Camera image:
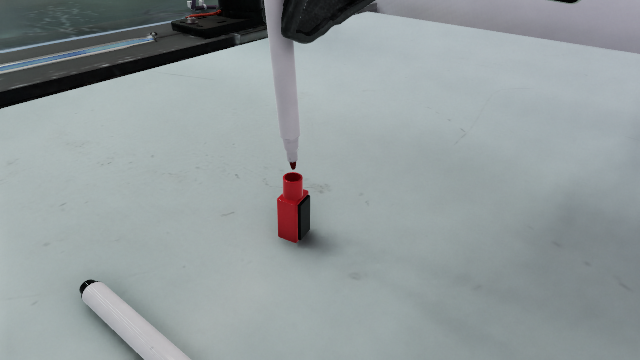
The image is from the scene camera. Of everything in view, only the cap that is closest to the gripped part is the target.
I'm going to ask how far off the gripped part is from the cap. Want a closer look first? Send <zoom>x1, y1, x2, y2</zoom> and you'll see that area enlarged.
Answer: <zoom>250, 100, 350, 200</zoom>
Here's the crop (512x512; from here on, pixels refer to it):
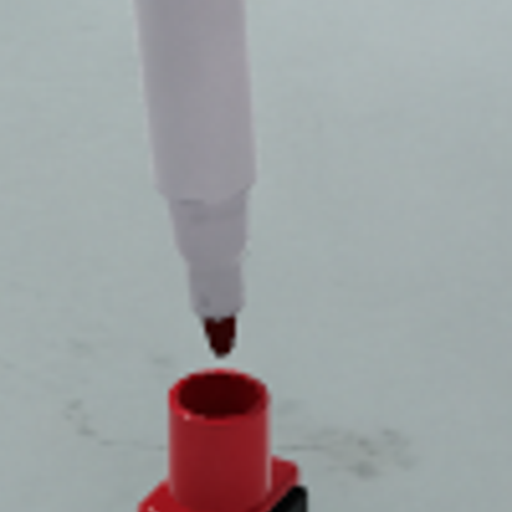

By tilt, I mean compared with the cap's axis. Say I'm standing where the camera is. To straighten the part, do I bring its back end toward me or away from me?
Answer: Away

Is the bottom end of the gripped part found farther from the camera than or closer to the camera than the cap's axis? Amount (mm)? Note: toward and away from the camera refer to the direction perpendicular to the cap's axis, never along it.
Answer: farther, 2.9 mm

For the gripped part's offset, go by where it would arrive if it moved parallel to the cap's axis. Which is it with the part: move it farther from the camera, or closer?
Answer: Move it closer to the camera, 2.9 mm.

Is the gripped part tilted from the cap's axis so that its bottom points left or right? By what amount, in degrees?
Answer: right, 4 degrees

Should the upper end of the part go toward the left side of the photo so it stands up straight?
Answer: No

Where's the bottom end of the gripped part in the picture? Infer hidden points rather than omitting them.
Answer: (222, 353)

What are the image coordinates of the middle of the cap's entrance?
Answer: (218, 395)

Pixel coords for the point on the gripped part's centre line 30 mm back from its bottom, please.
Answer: (193, 50)

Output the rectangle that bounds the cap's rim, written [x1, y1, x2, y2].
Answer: [177, 373, 259, 418]

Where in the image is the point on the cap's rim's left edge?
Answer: (176, 396)

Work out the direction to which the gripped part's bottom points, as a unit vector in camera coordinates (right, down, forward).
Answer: [0.04, 0.80, 0.60]

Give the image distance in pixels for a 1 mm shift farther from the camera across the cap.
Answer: 6.0

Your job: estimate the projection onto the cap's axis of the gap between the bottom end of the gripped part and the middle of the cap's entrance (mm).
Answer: 2.7 mm

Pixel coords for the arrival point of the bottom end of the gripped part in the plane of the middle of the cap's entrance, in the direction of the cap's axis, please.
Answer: (222, 378)
